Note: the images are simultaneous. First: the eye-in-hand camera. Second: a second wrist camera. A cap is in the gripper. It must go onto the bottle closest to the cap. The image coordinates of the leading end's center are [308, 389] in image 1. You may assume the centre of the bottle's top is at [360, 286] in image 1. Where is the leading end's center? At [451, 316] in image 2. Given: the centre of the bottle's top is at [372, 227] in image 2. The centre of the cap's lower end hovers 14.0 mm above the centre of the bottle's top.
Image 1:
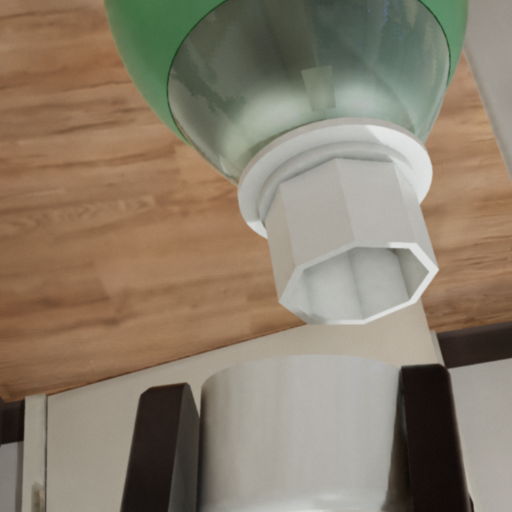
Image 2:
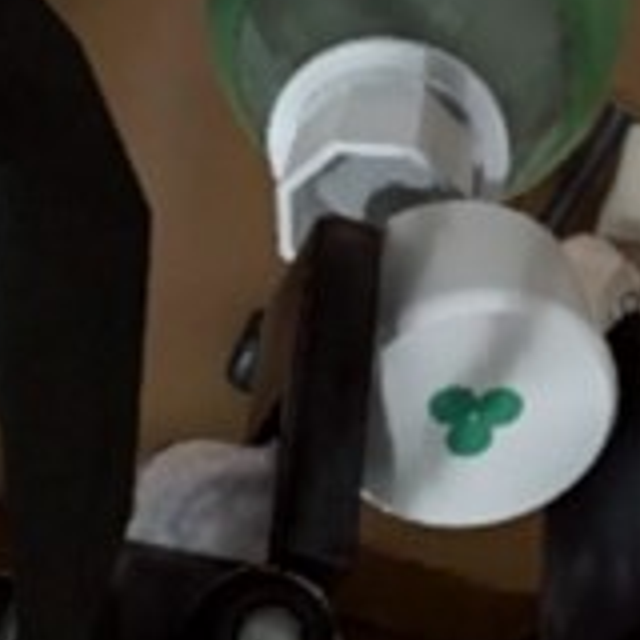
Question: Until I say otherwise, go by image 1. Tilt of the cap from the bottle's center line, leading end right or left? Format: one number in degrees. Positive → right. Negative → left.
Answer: 9
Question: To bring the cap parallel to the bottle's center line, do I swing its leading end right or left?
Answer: Left
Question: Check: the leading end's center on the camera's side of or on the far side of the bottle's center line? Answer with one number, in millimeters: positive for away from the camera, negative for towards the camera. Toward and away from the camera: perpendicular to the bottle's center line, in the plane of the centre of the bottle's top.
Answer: 2
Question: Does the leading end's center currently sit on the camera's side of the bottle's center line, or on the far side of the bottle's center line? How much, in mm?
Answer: 2 mm to the far side
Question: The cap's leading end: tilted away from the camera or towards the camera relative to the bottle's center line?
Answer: Towards
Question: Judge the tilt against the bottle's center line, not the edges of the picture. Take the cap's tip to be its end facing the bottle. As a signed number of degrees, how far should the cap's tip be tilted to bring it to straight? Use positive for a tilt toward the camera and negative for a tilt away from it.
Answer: -7°
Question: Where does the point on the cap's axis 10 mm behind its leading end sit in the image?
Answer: [309, 459]
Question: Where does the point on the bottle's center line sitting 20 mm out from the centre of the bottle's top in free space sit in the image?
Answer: [387, 407]
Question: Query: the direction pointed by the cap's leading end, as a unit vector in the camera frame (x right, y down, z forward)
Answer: [-0.06, -0.89, 0.45]
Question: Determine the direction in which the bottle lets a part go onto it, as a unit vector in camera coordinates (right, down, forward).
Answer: [-0.21, -0.81, 0.54]
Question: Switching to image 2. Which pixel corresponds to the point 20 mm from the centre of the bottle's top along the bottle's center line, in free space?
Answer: [353, 328]
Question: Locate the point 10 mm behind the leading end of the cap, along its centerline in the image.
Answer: [464, 370]
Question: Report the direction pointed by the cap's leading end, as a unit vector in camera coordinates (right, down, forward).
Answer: [-0.16, -0.52, 0.84]
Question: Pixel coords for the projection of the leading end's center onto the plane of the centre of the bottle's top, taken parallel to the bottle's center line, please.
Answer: [457, 247]
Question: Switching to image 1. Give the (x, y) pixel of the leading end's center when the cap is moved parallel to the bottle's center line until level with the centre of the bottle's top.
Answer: [294, 306]
